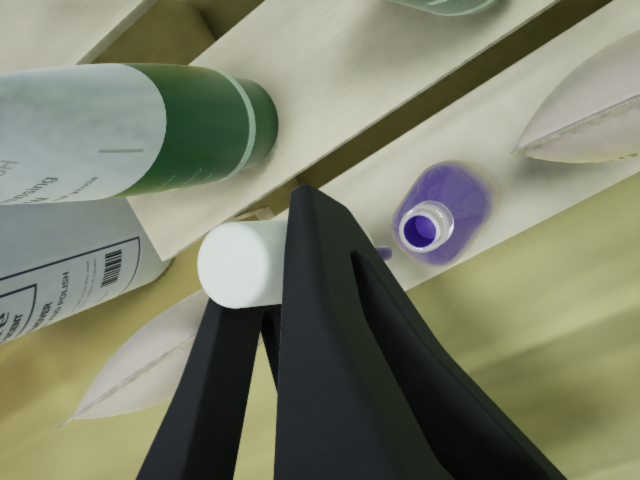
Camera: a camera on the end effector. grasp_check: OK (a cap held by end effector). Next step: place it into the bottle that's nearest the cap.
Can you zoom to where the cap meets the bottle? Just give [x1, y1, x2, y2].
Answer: [340, 170, 450, 280]
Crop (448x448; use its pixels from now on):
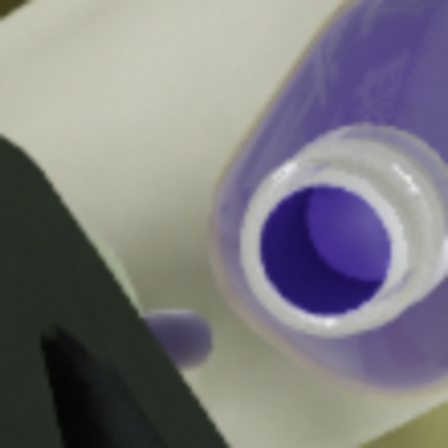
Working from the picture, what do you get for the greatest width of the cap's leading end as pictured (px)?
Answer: 64 px
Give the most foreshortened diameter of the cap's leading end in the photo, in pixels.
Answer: 58 px
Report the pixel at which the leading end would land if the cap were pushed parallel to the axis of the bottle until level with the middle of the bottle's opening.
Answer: (268, 284)
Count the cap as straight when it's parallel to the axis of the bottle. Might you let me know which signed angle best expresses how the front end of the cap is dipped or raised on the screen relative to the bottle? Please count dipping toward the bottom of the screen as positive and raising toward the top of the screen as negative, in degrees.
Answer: +10°
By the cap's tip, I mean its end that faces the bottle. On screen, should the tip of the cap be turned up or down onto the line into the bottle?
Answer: up
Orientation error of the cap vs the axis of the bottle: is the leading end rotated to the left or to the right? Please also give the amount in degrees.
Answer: right, 5 deg
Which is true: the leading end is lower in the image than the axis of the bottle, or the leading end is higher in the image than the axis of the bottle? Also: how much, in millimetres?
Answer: lower, 2.7 mm
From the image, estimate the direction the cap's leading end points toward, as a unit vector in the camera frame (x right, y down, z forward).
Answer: [0.46, -0.01, 0.89]
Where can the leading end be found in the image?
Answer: (191, 340)
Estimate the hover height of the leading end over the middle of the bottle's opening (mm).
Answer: 17.6 mm
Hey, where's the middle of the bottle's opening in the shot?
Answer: (324, 251)
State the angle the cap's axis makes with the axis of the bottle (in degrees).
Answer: 12 deg
